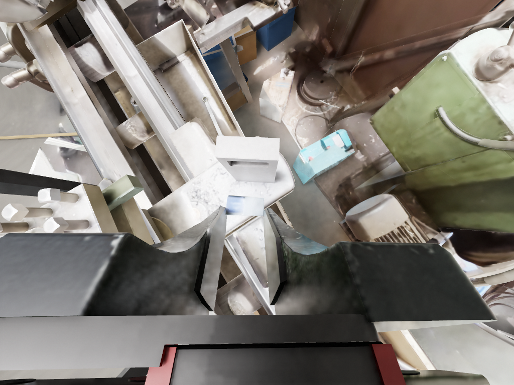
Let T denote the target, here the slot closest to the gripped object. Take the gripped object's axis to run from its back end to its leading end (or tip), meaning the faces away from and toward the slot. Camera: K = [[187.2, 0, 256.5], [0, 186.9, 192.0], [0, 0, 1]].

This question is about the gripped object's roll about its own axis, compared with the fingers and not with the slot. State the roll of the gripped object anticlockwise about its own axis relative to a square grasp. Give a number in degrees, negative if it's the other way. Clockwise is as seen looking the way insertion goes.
-1

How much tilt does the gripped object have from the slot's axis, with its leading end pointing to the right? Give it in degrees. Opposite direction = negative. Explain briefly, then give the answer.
Leading end at [245, 196]
10 mm back along its center line: [244, 209]
If it were straight, that would be at [244, 209]
The difference has a component of 0.1 px to the left
At about 1.26 px/mm, that's 0.1 / 1.26 = 0.1 mm
Its back end leans asin(0.1 / 10) = 1° that way, so its leading end points to the right
Final answer: 1

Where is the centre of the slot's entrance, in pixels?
[248, 164]

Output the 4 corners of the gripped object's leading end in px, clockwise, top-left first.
[227, 194], [264, 197], [262, 198], [228, 196]

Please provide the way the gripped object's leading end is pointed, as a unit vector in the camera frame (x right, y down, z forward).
[0.07, -0.99, 0.09]

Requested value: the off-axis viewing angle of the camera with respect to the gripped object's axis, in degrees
86

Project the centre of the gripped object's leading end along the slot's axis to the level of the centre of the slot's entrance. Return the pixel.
[248, 168]
